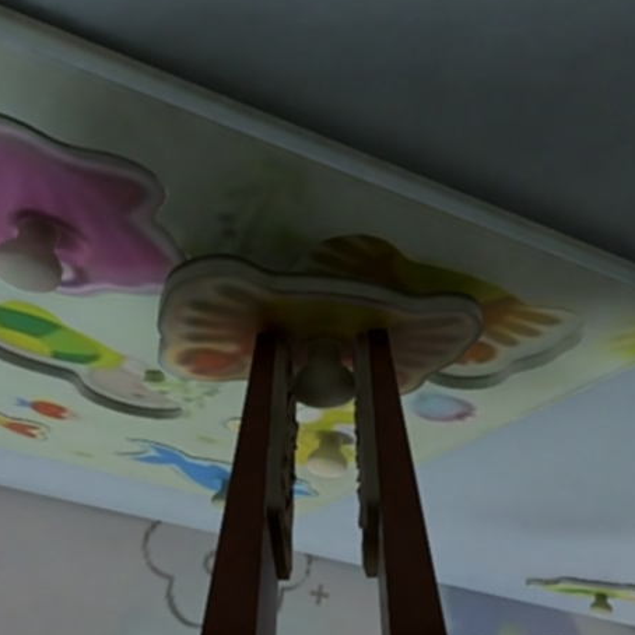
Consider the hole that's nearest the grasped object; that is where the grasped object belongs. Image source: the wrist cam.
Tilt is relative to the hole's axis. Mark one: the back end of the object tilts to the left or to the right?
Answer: right

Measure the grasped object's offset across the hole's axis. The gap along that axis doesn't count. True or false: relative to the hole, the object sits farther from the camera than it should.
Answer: False

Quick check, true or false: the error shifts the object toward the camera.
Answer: True

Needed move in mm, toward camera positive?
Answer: -4 mm

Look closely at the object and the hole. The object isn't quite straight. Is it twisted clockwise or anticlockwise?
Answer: anticlockwise

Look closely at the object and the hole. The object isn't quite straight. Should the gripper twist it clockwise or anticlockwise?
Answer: clockwise

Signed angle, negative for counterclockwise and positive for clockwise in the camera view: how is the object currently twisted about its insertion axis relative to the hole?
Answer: -6°

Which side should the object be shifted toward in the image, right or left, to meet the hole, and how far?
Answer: Right, 21 mm
